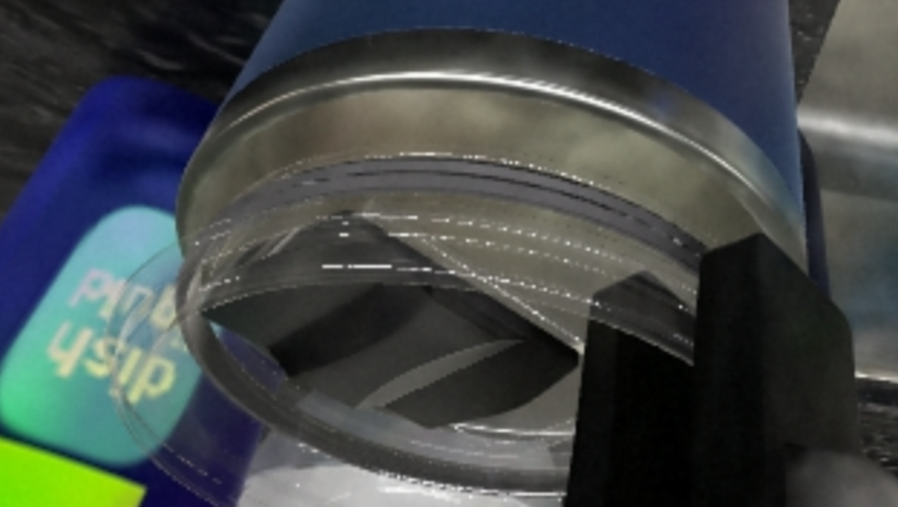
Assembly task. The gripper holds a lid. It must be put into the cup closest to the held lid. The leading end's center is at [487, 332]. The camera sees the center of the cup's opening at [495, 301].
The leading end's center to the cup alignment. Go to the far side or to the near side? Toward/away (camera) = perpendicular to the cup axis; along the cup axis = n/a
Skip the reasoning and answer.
near side
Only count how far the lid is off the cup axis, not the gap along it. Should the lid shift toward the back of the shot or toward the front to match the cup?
Toward the front
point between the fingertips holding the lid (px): [721, 305]
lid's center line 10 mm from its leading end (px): [473, 397]
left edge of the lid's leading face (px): [200, 281]
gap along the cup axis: 0.28 cm
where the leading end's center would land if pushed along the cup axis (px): [491, 314]
